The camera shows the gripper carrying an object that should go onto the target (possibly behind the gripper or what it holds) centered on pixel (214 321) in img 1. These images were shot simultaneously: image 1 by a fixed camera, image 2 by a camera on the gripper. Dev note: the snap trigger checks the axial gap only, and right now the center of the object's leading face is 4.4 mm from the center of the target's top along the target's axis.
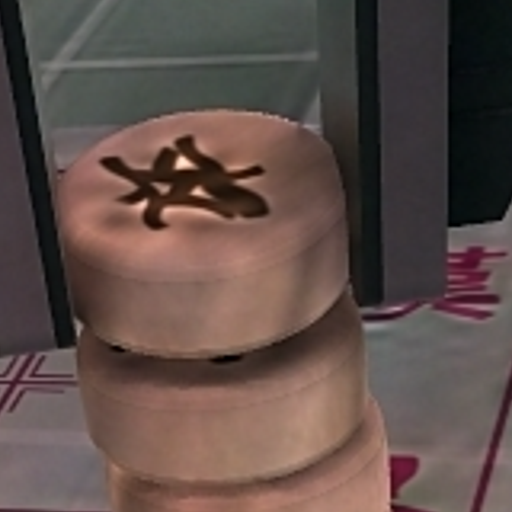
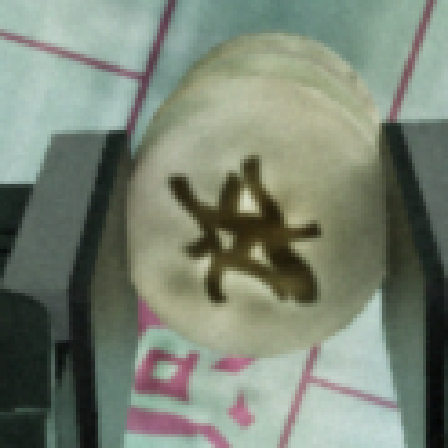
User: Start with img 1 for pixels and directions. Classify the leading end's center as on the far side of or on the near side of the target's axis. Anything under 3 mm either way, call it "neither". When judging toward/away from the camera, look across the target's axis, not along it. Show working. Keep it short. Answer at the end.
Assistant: Leading end at (206, 278), target at (214, 321)
Gap along the axis ≈ 4.4 mm
Pushed straight on, it lands at (211, 322)
Its miss has a component of 1.0 px to the near side
Scale that way ≈ 5.4 px/mm
Offset = 1.0 / 5.4 = 0.2 mm
Answer: neither
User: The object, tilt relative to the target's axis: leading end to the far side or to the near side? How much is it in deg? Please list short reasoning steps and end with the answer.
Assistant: If it were straight, the object would be seen about 63° from end-on
It's seen about 55° from end-on
Its rear end leans 63 - 55 = 8° to the near side, so its leading end points to the far side
Answer: far side, 8°
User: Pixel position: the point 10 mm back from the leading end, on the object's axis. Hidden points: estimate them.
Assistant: (196, 180)
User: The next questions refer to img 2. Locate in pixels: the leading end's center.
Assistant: (256, 199)
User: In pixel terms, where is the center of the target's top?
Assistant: (259, 188)
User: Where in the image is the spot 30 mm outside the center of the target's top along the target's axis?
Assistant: (255, 256)
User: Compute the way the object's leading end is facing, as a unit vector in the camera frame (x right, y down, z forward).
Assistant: [0.01, -0.22, 0.98]
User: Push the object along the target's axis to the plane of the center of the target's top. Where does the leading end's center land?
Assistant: (256, 190)
